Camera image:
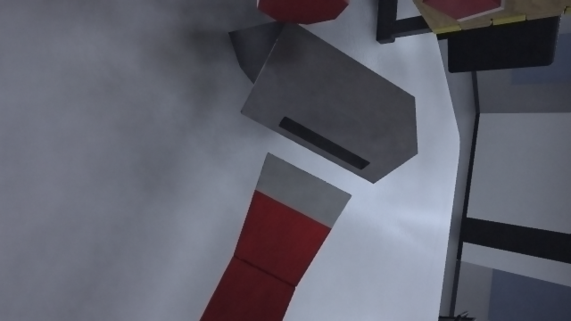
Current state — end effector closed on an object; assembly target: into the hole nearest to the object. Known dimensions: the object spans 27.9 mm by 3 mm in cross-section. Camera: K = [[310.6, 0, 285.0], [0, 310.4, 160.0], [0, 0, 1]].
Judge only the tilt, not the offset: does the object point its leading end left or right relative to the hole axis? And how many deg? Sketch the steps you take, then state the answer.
Leading end at (308, 174)
30 mm back along its center line: (264, 271)
If it were straight, that would be at (285, 272)
The difference has a component of 22.7 px left
At about 4.04 px/mm, that's 22.7 / 4.04 = 5.6 mm
Its rear end leans asin(5.6 / 30) = 11° that way, so its leading end points right
Answer: Right, 11°
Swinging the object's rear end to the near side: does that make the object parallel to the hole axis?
Yes
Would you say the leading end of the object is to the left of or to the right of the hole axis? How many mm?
Left, 2.7 mm
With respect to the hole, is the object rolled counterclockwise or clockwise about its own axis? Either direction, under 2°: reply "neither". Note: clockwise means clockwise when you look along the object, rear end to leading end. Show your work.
Across its leading end, its midline runs from (267, 153) to (350, 196)
Matched to the hole, that would run from (268, 150) to (346, 198)
So it's rolled about 10° counterclockwise
Answer: Counterclockwise
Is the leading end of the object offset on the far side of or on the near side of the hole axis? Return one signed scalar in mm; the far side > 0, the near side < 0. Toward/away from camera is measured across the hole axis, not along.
+6.5
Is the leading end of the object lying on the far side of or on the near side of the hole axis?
Far side
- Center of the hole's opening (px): (325, 144)
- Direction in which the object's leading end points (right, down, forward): [0.42, -0.81, 0.41]
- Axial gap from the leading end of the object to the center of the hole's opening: 7.4 mm
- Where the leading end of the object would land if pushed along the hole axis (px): (313, 156)
